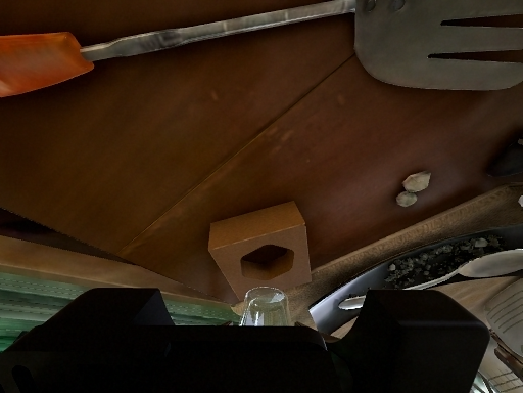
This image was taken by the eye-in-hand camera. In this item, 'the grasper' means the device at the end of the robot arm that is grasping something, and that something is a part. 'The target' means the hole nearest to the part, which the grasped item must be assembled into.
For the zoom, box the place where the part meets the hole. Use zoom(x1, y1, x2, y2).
zoom(200, 220, 340, 360)
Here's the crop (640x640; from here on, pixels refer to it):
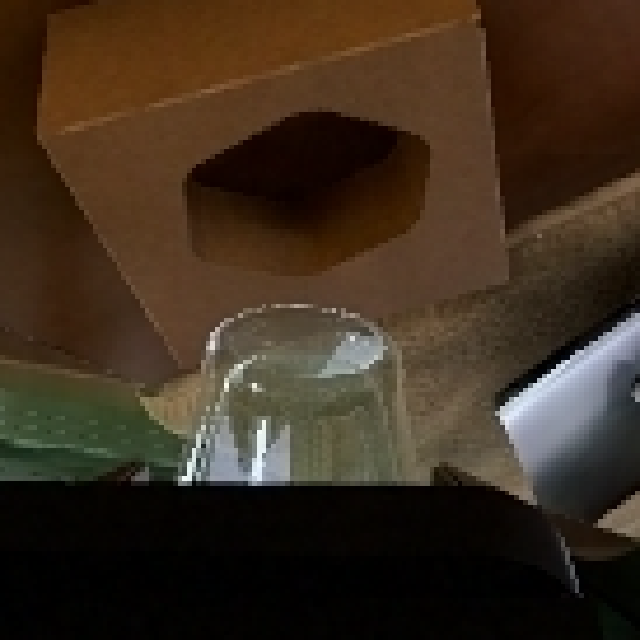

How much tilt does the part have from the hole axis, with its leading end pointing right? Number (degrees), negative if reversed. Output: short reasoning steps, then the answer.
Leading end at (303,344)
20 mm back along its center line: (298,468)
If it were straight, that would be at (324,463)
The difference has a component of 26.6 px left
At about 5.93 px/mm, that's 26.6 / 5.93 = 4.5 mm
Its tail end leans asin(4.5 / 20) = 13° that way, so its leading end points right
Answer: 13

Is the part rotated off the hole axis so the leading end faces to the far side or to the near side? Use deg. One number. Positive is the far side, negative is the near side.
-4

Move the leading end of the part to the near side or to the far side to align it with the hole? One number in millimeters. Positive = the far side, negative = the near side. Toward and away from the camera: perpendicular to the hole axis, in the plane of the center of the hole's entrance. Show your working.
Leading end at (303,344), hole at (308,201)
Gap along the axis ≈ 6.7 mm
Pushed straight in, it lands at (297,310)
Its miss has a component of 103.7 px to the far side
Scale that way ≈ 3.06 px/mm
Offset = 103.7 / 3.06 = 33.9 mm
Answer: -33.9
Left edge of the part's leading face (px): (210,343)
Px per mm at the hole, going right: 5.8
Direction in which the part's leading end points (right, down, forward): [0.06, -0.64, 0.77]
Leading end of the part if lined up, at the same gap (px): (315,236)
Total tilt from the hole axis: 13°
